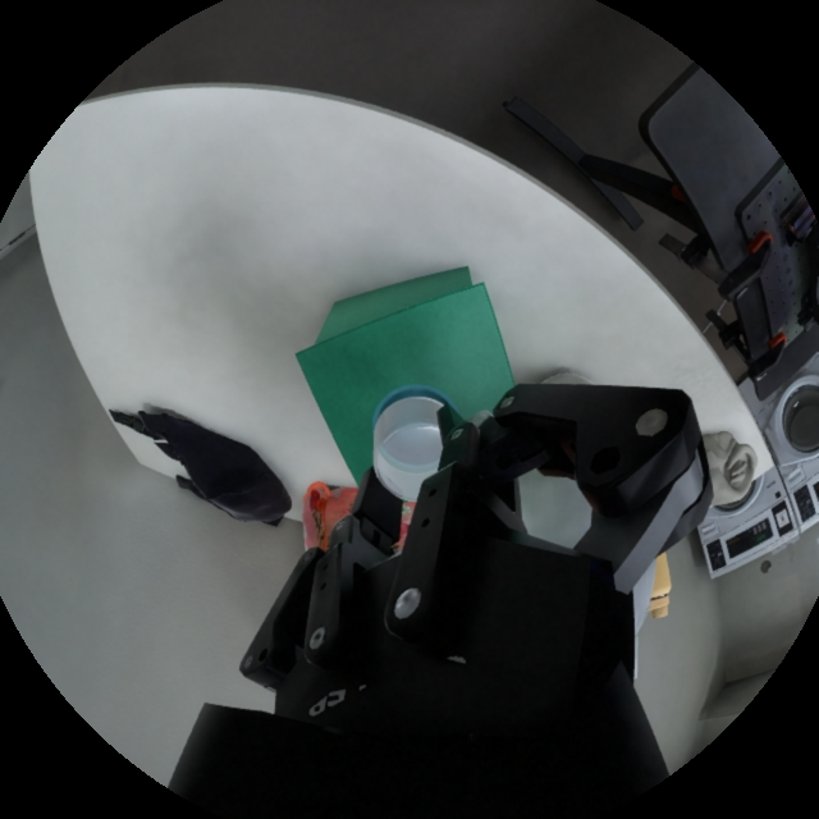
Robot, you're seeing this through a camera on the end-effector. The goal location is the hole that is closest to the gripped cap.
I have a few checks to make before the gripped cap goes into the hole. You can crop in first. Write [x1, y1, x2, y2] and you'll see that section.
[340, 350, 520, 530]
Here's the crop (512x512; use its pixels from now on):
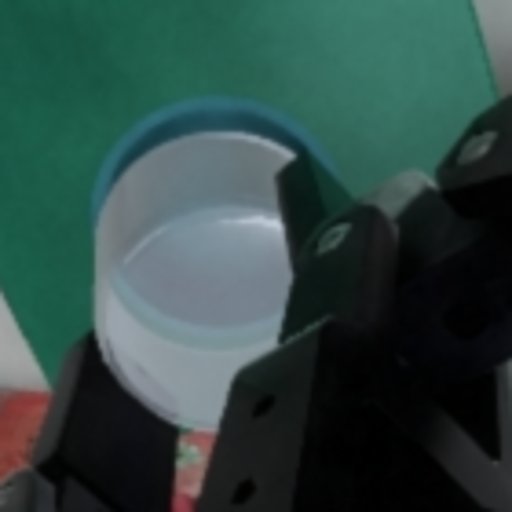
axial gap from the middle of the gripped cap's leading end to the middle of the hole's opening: 16.6 mm
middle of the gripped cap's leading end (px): x=219, y=249
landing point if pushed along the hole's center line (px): x=219, y=214
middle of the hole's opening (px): x=219, y=223
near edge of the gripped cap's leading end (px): x=220, y=130
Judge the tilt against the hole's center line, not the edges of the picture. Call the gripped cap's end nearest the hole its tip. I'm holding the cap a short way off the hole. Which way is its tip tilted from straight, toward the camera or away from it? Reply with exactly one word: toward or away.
toward
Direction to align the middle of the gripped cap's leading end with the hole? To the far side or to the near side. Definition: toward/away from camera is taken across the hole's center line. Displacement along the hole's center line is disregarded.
far side
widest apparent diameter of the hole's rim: 232 px
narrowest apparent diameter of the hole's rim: 217 px
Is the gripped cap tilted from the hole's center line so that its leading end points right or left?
left
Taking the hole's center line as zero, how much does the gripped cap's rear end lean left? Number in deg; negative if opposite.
-4
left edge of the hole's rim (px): x=100, y=223
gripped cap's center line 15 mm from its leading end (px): x=225, y=291
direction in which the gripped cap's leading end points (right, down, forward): [-0.04, -0.38, 0.93]
